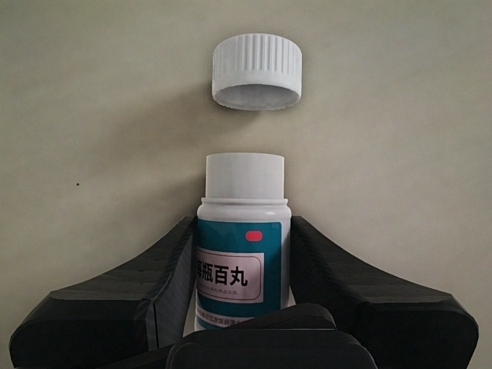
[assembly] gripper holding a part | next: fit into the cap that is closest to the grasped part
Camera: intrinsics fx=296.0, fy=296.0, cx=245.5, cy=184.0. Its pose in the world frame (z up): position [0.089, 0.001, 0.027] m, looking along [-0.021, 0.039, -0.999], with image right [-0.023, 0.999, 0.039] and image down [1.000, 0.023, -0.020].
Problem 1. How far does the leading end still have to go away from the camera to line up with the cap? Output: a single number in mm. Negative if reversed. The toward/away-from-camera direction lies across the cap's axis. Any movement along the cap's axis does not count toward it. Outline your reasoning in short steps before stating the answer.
Leading end at (245, 157), cap at (256, 99)
Gap along the axis ≈ 24.1 mm
Pushed straight in, it lands at (246, 97)
Its miss has a component of 1.5 px closer to the camera
Scale that way ≈ 0.78 px/mm
Offset = 1.5 / 0.78 = 1.9 mm
Answer: 1.9
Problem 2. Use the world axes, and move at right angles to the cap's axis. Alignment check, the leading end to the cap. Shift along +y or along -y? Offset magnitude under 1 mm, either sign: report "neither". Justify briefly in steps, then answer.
Move right ≈ 3.9 mm, along [0.00, 1.00, 0.05]
Move farther from the camera ≈ 1.9 mm, along [0.00, 0.05, -1.00]
y: 3.9 × 1.0 + 1.9 × 0.05 = 4.0 mm
Answer: +y
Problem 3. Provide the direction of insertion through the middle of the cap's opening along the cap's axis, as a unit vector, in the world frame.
[-1.00, 0.00, 0.00]
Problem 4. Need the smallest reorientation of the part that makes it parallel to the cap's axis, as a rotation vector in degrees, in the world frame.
[0, 1, 0]
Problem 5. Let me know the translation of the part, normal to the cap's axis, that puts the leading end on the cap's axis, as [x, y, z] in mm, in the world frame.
[0.0, 4.0, -1.7]
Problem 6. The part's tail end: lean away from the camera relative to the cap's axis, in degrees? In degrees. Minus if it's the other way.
-1
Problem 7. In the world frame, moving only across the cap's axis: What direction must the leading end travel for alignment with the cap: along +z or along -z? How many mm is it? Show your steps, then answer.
Move right ≈ 3.9 mm, along [0.00, 1.00, 0.05]
Move farther from the camera ≈ 1.9 mm, along [0.00, 0.05, -1.00]
z: 3.9 × 0.05 + 1.9 × -1.0 = -1.7 mm
Answer: -z, 1.7 mm
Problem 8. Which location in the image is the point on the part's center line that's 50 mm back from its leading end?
(242, 285)
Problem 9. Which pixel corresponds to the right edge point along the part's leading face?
(283, 158)
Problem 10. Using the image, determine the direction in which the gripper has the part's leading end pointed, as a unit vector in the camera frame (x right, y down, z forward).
[0.02, -1.00, 0.03]
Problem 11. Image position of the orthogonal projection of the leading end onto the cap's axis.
(255, 158)
